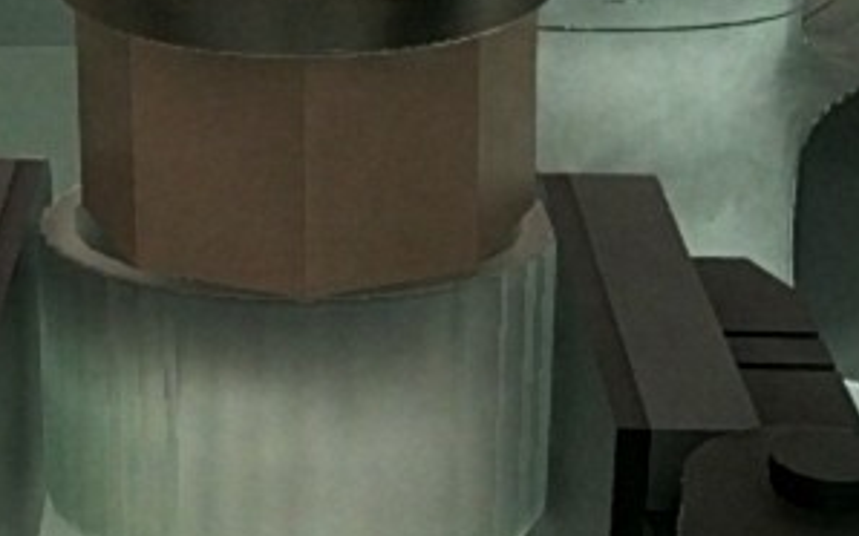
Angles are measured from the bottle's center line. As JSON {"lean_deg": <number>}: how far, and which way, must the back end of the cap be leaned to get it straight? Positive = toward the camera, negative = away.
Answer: {"lean_deg": -6}
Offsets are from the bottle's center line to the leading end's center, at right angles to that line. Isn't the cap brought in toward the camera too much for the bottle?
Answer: No
